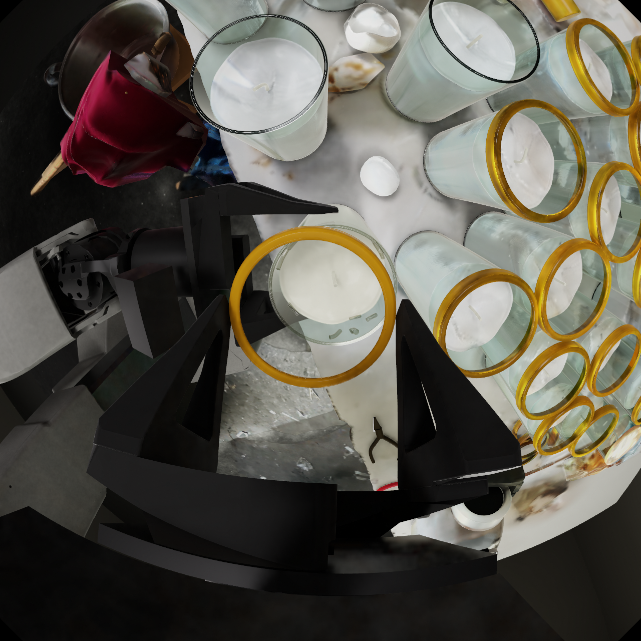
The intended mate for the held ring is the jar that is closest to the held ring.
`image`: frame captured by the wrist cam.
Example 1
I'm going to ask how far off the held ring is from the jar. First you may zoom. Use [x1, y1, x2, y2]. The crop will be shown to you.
[170, 110, 470, 410]
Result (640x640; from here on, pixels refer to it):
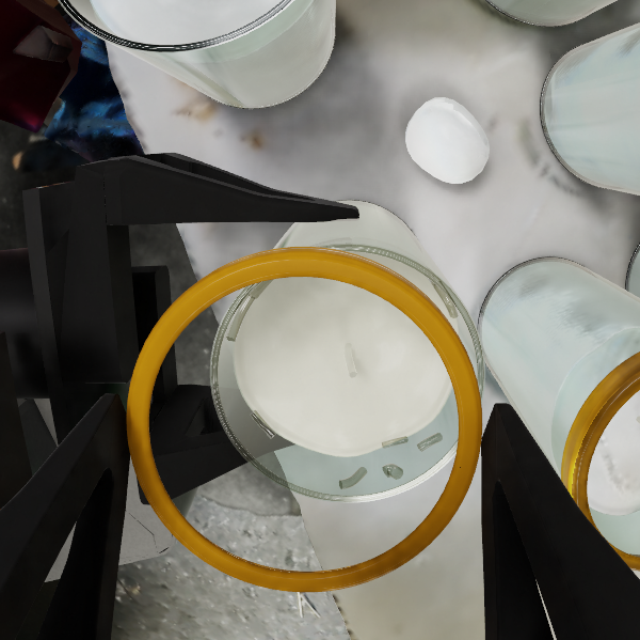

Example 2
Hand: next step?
Tilt the held ring's rear end 7 degrees further from the camera, pivoting on its leading end. Shift the held ring 9 mm to the right and 2 mm nearer to the camera. Then push it straight on.

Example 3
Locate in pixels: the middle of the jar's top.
[347, 383]

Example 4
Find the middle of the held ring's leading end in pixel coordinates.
[303, 424]

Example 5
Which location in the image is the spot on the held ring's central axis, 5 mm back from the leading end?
[302, 431]

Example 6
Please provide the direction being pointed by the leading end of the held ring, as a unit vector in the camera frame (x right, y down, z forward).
[0.02, -0.33, 0.94]

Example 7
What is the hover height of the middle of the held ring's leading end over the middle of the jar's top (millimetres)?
24

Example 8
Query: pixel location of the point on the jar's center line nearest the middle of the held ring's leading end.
[346, 421]

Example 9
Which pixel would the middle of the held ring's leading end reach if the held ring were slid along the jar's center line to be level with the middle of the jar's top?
[310, 385]
